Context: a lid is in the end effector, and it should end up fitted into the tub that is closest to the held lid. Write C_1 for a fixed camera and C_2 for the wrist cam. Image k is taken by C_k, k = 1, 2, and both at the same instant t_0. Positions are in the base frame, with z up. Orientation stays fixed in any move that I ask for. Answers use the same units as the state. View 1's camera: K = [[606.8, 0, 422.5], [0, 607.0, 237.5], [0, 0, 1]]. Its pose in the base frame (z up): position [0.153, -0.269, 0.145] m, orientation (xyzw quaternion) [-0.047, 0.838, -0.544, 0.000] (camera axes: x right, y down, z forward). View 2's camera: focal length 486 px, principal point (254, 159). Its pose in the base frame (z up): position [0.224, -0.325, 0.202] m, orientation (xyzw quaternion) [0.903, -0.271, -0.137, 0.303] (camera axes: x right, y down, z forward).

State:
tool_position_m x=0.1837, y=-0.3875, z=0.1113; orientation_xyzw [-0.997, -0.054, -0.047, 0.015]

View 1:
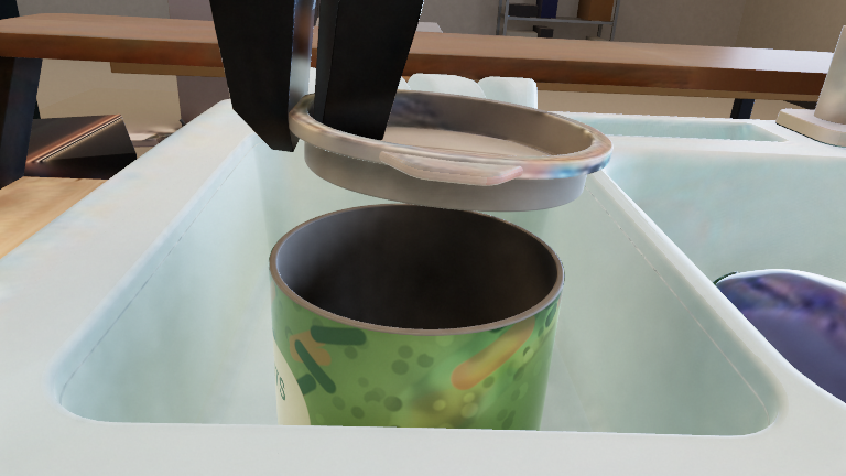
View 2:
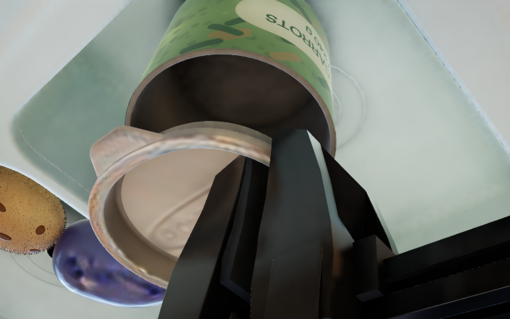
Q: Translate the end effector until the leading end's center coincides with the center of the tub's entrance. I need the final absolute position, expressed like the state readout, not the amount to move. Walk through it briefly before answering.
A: Now at x=0.1837, y=-0.3875, z=0.1113
Move by x=0.0044, y=0.0035, z=-0.0190
x: 0.1837 + 0.0044 = 0.1881
y: -0.3875 + 0.0035 = -0.3840
z: 0.1113 - 0.0190 = 0.0923
Answer: x=0.1881, y=-0.3840, z=0.0923

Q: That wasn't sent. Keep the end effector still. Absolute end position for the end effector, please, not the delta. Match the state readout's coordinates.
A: x=0.1837, y=-0.3875, z=0.1113

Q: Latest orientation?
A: [-0.997, -0.054, -0.047, 0.015]
